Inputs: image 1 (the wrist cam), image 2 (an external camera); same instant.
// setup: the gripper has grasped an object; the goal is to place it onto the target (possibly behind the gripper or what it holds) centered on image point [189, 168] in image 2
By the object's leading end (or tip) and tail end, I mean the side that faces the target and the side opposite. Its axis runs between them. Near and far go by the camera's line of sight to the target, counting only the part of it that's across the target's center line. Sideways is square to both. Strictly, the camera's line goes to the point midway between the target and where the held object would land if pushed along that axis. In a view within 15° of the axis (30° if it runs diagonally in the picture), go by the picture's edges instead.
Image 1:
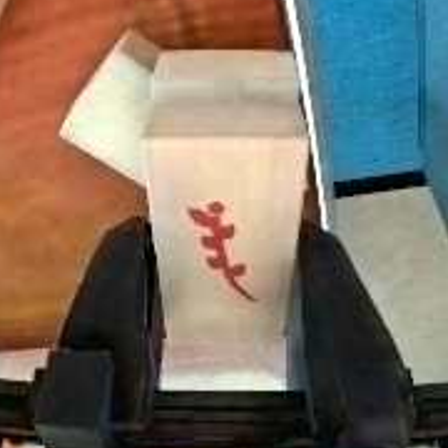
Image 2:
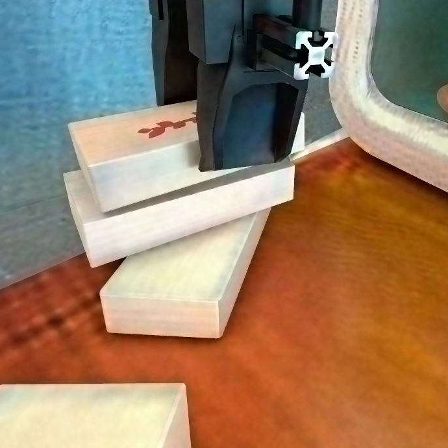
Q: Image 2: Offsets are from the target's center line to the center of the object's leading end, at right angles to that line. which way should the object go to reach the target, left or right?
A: left

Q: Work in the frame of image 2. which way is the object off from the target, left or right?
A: right

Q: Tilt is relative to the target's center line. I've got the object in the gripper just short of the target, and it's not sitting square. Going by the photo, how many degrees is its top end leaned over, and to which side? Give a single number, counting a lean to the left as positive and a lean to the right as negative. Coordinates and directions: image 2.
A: 4.2°

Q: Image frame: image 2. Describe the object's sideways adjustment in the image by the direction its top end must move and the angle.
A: Right, 4.2°

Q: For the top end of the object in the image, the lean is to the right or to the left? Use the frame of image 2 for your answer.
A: left

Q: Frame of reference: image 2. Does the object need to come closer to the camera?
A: Yes.
